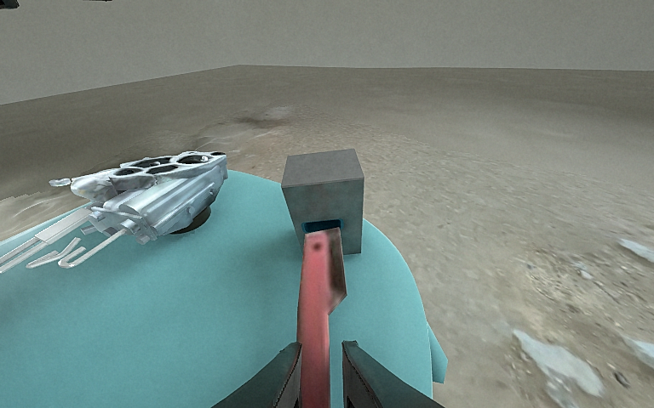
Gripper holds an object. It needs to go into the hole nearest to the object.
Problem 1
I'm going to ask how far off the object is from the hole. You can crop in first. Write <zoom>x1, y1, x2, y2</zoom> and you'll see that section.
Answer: <zoom>180, 140, 400, 360</zoom>
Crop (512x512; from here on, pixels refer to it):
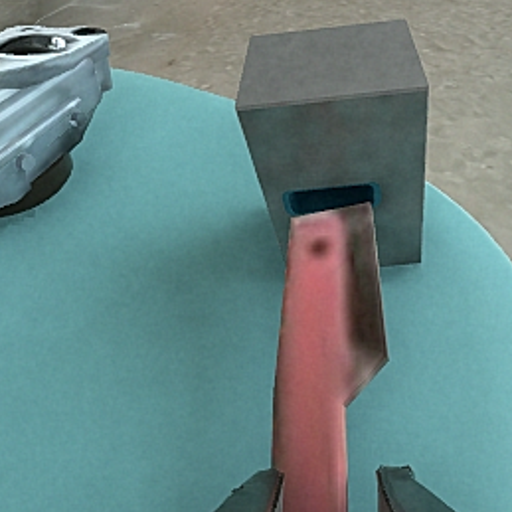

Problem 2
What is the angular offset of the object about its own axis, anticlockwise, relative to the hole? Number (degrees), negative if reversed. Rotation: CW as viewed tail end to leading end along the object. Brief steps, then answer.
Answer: Across its leading end, its midline runs from (292, 217) to (371, 206)
Matched to the hole, that would run from (292, 215) to (371, 208)
So it's rolled about 6° anticlockwise
Answer: 6

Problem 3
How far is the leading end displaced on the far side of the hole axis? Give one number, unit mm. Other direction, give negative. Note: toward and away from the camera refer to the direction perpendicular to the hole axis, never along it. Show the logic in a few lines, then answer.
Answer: Leading end at (331, 212), hole at (332, 199)
Gap along the axis ≈ 5.3 mm
Pushed straight in, it lands at (331, 194)
Its miss has a component of 5.1 px nearer to the camera
Scale that way ≈ 2.96 px/mm
Offset = 5.1 / 2.96 = 1.7 mm
Answer: -1.7

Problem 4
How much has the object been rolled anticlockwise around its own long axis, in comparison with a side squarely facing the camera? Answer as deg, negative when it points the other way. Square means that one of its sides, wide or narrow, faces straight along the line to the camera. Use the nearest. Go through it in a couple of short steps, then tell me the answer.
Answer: Across its leading end, its midline runs from (292, 217) to (371, 206)
Square to the camera, that would run from (291, 213) to (371, 210)
So it's rolled about 11° anticlockwise
Answer: 11

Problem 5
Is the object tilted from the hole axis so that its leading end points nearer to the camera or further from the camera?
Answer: nearer

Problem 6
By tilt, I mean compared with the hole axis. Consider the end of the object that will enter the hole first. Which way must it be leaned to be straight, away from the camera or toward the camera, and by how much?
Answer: Away from the camera, 7°
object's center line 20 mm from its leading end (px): (334, 303)
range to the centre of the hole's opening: 10.1 cm
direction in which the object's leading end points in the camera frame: [-0.04, -0.75, 0.66]
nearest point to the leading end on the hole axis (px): (332, 217)
